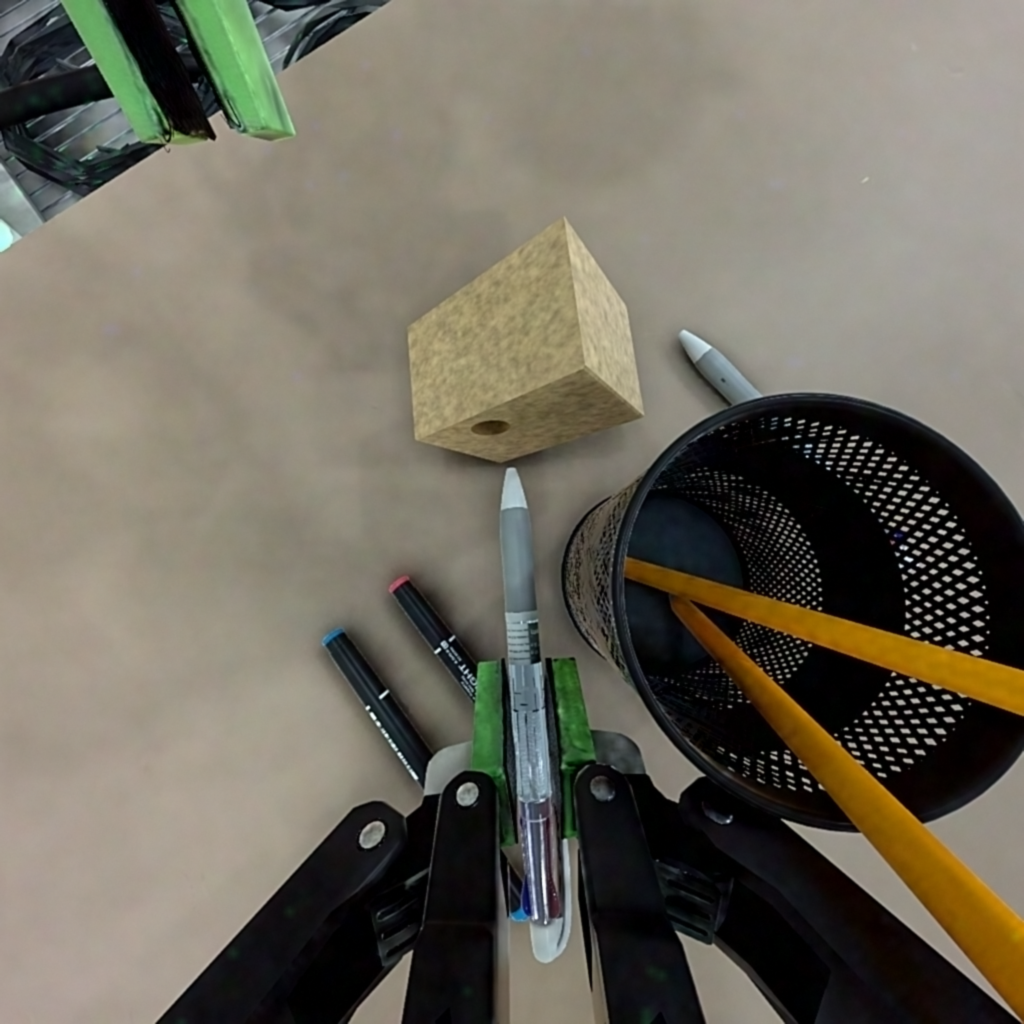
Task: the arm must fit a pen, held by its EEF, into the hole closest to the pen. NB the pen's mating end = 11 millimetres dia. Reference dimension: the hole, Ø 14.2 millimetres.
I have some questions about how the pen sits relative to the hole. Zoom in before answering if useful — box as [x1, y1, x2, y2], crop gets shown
[370, 400, 580, 610]
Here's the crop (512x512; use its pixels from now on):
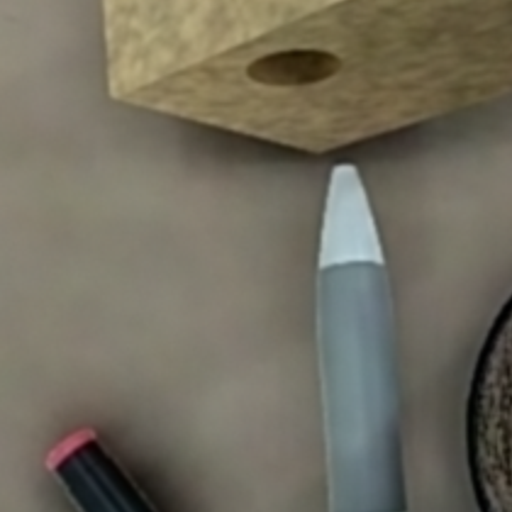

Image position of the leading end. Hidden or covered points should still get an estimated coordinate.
(344, 168)

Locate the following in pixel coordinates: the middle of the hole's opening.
(294, 68)

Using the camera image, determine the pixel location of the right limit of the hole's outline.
(342, 63)

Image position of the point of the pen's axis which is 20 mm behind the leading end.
(353, 299)

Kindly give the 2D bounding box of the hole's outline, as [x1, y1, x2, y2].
[245, 49, 342, 86]

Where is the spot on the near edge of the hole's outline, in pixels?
(291, 49)

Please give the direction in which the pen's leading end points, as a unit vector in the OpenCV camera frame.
[-0.06, -0.97, 0.22]

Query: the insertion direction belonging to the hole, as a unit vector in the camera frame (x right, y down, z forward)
[-0.10, -0.98, 0.15]

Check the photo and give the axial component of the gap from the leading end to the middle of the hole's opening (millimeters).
14.3

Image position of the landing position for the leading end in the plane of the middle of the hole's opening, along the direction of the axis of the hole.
(334, 77)

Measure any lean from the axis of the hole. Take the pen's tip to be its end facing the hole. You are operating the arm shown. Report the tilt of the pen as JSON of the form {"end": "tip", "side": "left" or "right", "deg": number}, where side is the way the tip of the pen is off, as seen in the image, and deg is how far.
{"end": "tip", "side": "right", "deg": 2}

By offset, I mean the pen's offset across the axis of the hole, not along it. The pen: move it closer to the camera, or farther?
Closer

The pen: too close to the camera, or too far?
Too far

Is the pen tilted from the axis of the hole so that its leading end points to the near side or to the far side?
far side

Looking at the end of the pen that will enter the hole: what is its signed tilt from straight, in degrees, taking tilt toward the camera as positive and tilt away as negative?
-4°
